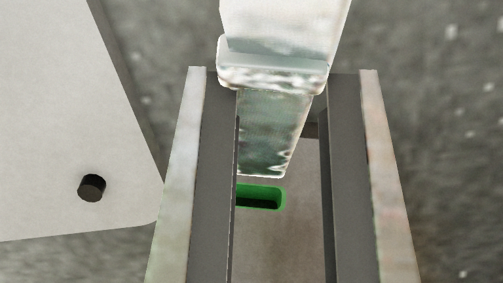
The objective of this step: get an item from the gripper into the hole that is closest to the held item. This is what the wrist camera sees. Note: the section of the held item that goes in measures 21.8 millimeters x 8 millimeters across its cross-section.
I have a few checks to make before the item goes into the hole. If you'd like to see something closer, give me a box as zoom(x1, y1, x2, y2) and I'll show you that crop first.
zoom(210, 100, 360, 250)
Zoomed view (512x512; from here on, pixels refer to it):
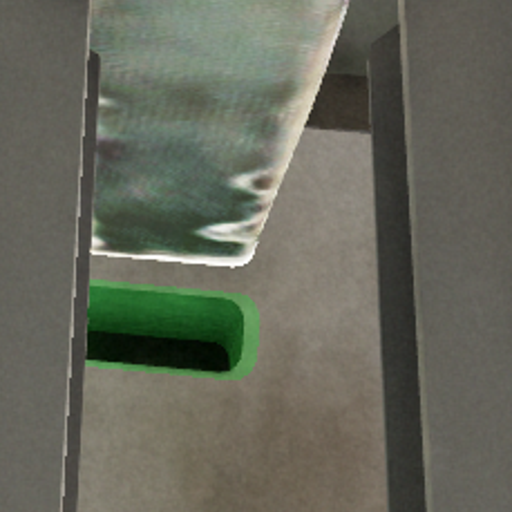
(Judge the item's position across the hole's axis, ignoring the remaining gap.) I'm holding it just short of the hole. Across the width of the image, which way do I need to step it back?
To the left.
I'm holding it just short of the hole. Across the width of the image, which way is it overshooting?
To the right.
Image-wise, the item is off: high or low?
High
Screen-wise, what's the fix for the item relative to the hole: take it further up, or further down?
Take it further down on the screen.
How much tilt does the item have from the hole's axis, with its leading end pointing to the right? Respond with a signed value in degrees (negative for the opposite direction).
-1
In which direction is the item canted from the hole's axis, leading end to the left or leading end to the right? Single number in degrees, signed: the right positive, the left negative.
-1
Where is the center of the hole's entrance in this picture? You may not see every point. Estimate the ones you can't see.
x=154, y=328
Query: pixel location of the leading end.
x=165, y=232
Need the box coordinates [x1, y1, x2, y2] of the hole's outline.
[65, 285, 243, 372]
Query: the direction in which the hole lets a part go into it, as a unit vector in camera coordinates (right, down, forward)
[-0.01, 0.29, 0.96]
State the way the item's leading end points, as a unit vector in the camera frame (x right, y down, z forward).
[-0.02, 0.29, 0.96]
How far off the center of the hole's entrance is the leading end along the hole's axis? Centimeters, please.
Hard to tell from nearly end-on: roughly 0.70 to 3.00 cm. A side view would settle it.
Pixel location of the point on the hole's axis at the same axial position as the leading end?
x=157, y=289
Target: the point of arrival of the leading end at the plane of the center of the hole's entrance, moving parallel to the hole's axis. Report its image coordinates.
x=161, y=277
